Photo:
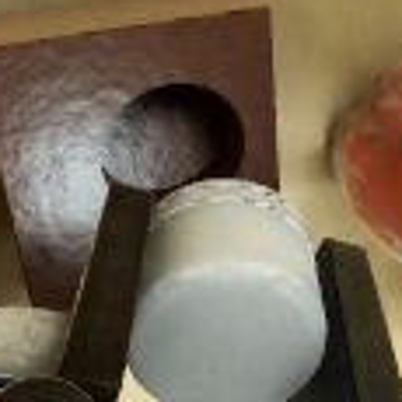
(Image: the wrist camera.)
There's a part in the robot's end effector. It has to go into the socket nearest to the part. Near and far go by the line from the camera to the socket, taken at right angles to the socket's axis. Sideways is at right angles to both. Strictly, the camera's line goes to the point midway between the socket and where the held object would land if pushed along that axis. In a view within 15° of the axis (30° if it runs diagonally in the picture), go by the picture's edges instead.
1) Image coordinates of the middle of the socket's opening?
(175, 152)

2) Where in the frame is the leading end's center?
(221, 255)

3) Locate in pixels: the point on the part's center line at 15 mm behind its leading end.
(225, 311)

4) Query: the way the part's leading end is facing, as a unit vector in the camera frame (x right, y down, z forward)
[-0.05, -0.39, 0.92]

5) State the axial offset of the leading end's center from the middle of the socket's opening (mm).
33.0

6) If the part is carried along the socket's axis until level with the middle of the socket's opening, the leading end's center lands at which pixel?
(177, 176)

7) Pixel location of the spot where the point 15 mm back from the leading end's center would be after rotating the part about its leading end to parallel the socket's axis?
(251, 306)

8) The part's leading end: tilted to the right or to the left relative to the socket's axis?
Right

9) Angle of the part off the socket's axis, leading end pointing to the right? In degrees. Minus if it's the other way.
15

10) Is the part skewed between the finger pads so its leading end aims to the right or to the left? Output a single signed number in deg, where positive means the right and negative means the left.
0

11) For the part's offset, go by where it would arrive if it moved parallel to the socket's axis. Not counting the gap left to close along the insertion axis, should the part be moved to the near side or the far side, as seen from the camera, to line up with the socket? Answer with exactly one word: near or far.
near

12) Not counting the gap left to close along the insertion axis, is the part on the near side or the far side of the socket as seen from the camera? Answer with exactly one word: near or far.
far

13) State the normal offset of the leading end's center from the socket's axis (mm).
5.9
